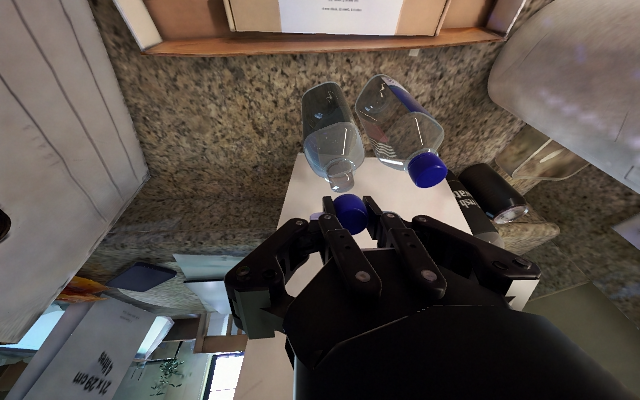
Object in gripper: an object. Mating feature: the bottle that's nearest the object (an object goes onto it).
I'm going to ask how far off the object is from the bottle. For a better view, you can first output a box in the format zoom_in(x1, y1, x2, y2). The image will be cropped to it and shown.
zoom_in(290, 130, 390, 230)
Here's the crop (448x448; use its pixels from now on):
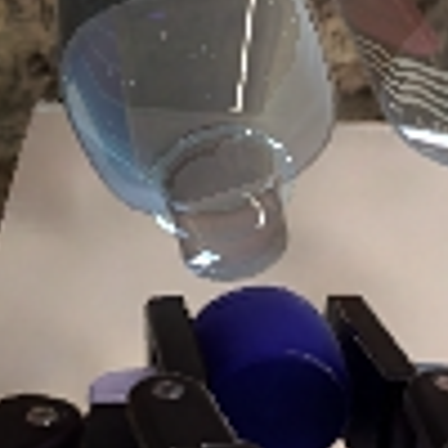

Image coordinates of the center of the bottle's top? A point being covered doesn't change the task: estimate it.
(234, 245)

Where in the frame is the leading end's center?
(253, 345)

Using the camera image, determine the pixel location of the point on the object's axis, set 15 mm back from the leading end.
(266, 393)

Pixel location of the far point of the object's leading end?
(266, 400)

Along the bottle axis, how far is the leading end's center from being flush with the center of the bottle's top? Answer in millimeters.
25 mm

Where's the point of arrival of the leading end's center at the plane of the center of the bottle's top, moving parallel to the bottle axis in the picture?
(233, 255)

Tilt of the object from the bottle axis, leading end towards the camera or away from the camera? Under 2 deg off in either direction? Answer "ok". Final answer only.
Away

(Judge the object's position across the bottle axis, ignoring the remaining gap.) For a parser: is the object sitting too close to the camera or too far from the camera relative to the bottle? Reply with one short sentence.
It is too far from the camera.
